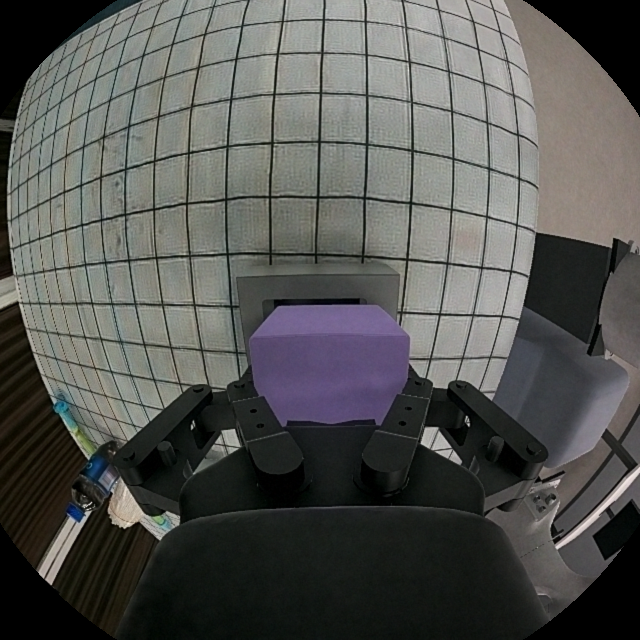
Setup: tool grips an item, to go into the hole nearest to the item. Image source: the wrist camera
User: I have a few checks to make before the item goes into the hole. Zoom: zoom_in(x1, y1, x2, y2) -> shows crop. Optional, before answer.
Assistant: zoom_in(210, 270, 410, 470)
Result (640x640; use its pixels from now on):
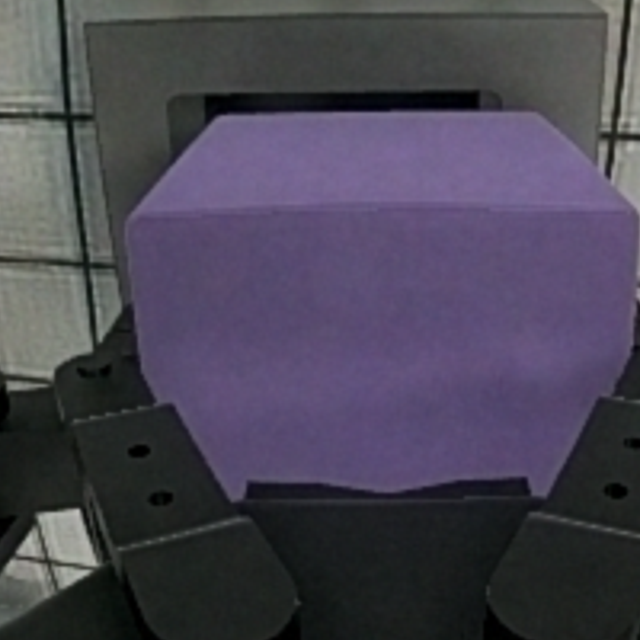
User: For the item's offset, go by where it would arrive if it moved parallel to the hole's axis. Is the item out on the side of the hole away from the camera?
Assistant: Yes
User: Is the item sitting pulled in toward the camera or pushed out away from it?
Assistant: Pushed out away from the camera, 2.6 mm.
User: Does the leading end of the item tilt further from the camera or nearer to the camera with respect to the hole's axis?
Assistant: Further
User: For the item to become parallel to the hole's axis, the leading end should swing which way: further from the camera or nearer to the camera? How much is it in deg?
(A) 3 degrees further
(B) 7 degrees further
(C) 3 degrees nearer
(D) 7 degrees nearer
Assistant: D
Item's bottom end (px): (381, 265)
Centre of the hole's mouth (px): (337, 243)
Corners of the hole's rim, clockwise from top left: (164, 94), (504, 90), (488, 369), (196, 369)
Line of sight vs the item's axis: 21 degrees
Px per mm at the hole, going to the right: 4.5
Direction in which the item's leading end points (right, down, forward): [0.02, -0.24, 0.97]
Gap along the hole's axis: 4.9 mm
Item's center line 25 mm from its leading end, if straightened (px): (382, 327)
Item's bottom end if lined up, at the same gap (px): (336, 253)
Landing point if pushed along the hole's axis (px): (381, 255)
